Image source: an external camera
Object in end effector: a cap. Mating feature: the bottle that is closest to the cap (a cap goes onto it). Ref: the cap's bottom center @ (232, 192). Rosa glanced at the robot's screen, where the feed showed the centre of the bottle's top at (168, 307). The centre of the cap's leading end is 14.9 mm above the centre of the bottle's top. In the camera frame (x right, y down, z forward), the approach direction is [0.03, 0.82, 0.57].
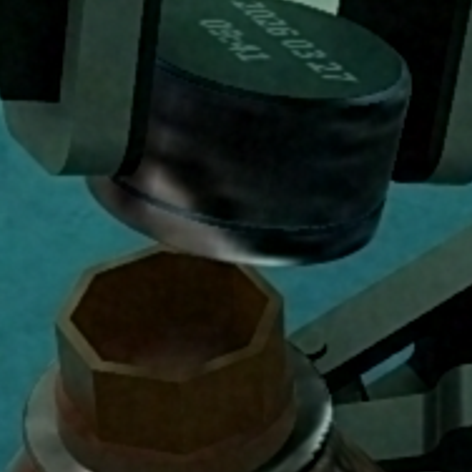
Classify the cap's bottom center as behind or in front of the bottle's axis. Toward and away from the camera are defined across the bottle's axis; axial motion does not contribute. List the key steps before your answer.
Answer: Bottom at (232, 192), bottle at (168, 307)
Gap along the axis ≈ 14.9 mm
Pushed straight on, it lands at (236, 316)
Its miss has a component of 12.3 px toward the viewer
Scale that way ≈ 6.03 px/mm
Offset = 12.3 / 6.03 = 2.0 mm
=> in front
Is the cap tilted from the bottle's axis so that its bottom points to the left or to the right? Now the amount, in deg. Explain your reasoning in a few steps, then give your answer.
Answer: Bottom at (232, 192)
10 mm back along its center line: (251, 96)
If it were straight, that would be at (229, 101)
The difference has a component of 23.1 px to the right
At about 10.89 px/mm, that's 23.1 / 10.89 = 2.1 mm
Its back end leans asin(2.1 / 10) = 12° that way, so its bottom points to the left
=> 12 degrees left
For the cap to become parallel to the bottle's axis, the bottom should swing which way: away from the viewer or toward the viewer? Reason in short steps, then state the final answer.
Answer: If it were straight, the cap would be seen about 57° from end-on
It's seen about 65° from end-on
Its back end leans 65 - 57 = 8° away from the viewer, so its bottom points toward the viewer
=> away
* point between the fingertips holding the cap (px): (246, 85)
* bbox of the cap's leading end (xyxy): [83, 128, 378, 268]
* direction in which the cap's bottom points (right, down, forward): [-0.18, 0.88, 0.45]
